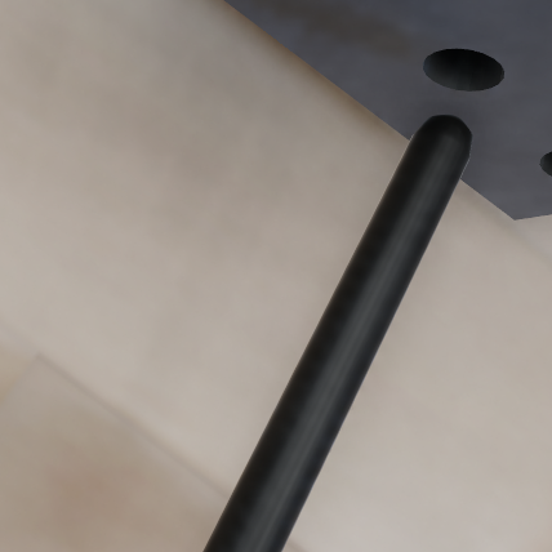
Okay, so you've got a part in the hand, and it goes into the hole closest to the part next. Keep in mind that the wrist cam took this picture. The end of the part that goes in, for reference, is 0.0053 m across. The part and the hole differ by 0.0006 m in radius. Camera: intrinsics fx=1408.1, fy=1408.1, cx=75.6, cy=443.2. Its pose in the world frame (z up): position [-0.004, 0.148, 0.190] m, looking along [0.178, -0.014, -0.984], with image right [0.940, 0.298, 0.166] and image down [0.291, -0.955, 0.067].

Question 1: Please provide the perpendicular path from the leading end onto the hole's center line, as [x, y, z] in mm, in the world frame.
[-0.1, 0.0, -0.1]
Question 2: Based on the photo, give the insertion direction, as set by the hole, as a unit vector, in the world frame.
[0.00, 0.97, -0.23]
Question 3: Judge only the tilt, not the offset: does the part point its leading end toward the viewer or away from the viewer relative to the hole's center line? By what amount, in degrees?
3.6° toward
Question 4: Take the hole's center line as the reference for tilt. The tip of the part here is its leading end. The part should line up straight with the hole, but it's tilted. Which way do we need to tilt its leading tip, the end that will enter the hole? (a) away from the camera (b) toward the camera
a
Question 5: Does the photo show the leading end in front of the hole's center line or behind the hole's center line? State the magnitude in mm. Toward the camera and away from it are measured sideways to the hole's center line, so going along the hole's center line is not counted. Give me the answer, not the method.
0.1 mm in front
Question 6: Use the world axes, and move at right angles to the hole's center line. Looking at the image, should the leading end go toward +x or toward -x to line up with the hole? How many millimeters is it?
0.1 mm -x
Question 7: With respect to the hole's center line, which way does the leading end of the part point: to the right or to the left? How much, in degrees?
12.9° right
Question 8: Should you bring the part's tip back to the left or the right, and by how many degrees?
The left, 12.9°
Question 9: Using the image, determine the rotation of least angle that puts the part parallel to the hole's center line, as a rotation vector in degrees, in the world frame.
[-8, 2, 10]
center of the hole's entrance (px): (463, 70)
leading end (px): (453, 120)
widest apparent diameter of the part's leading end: 54 px
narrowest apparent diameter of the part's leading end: 22 px
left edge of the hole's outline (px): (422, 64)
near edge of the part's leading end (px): (456, 109)
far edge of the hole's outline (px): (458, 90)
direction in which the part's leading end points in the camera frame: [0.45, -0.89, 0.10]
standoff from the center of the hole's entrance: 4.6 mm
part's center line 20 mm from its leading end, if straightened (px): (404, 349)
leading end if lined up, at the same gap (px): (452, 120)
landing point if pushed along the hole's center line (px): (464, 70)
